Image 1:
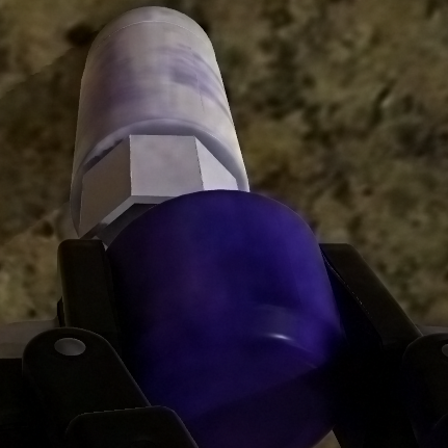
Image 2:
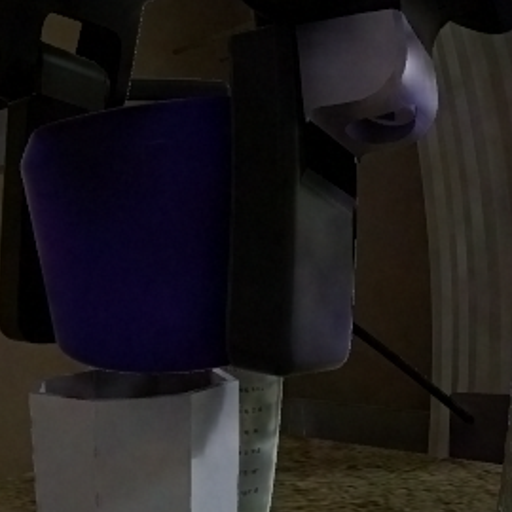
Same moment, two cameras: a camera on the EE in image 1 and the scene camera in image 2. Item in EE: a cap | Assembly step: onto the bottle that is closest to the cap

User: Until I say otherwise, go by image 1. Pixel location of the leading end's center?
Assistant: (205, 272)

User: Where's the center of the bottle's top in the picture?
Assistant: (162, 273)

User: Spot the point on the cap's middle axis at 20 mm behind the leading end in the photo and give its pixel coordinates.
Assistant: (224, 360)

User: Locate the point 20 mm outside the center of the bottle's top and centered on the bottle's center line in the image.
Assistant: (167, 335)

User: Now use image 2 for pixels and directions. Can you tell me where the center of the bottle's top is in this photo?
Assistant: (131, 380)

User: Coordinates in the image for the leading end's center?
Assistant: (182, 331)

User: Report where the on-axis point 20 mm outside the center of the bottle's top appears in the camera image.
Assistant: (122, 242)

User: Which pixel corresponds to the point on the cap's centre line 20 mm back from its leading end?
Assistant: (163, 191)

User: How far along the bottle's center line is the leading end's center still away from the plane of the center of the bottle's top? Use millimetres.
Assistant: 6.7 mm

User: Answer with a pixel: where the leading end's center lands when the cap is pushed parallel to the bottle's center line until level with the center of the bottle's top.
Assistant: (184, 378)

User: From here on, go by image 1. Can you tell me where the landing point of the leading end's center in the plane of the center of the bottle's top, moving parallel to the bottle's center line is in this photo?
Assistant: (203, 252)

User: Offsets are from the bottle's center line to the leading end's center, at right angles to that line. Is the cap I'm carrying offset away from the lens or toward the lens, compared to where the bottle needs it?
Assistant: It's offset toward the lens.

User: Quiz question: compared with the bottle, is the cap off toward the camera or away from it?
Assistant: Toward it

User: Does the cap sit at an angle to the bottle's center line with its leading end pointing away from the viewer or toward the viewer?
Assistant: Toward
